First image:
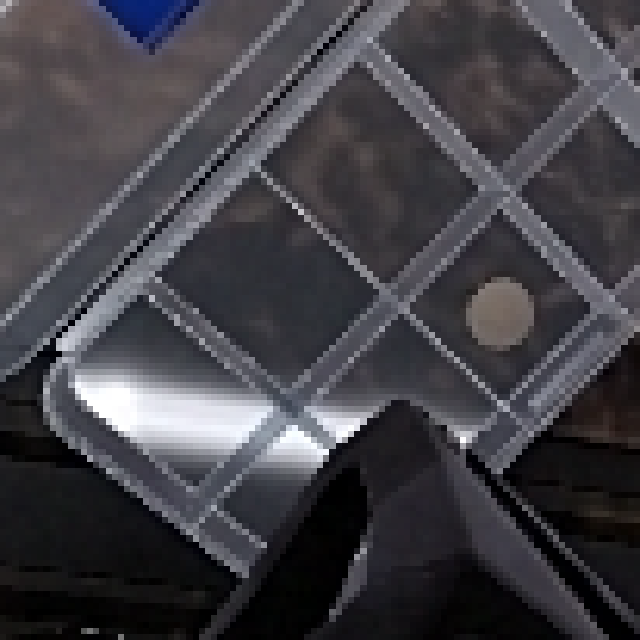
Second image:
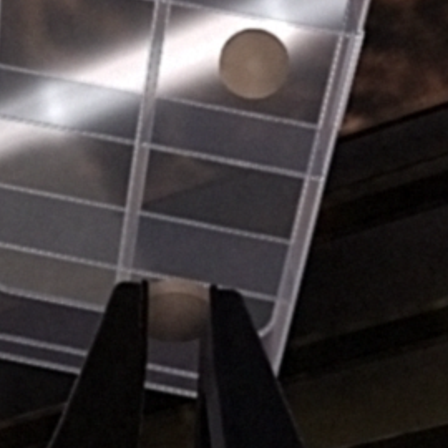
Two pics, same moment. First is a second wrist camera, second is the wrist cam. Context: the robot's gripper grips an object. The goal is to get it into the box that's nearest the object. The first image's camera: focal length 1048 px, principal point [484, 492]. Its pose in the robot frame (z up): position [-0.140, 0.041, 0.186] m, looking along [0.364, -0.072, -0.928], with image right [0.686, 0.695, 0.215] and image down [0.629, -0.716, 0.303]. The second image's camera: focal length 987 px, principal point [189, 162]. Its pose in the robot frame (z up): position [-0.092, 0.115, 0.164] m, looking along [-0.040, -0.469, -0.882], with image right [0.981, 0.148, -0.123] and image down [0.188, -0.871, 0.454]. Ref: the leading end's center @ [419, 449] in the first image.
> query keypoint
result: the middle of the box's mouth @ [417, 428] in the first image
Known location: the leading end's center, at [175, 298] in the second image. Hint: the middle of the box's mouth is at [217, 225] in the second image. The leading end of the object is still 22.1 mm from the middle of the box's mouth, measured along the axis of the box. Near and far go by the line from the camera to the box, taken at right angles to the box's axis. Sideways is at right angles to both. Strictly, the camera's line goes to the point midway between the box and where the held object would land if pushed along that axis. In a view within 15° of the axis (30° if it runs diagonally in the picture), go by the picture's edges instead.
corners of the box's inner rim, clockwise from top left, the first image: [402, 311], [530, 434], [430, 536], [297, 421]
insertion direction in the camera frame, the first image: [-0.22, -0.30, 0.93]
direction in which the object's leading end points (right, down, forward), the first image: [-0.14, -0.58, 0.81]
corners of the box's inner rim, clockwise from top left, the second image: [138, 145], [320, 180], [290, 300], [121, 266]
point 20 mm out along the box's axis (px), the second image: [204, 293]
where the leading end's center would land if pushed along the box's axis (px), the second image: [193, 222]
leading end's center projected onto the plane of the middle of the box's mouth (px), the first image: [397, 413]
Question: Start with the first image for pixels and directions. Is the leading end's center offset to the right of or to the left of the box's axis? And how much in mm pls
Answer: 1 mm left
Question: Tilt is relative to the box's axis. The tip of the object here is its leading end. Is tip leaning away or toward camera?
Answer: toward
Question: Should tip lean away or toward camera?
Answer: away
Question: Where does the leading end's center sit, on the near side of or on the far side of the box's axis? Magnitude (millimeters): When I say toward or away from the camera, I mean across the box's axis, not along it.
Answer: 4 mm to the near side
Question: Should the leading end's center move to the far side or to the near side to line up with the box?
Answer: far side
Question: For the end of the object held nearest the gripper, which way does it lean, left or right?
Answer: left
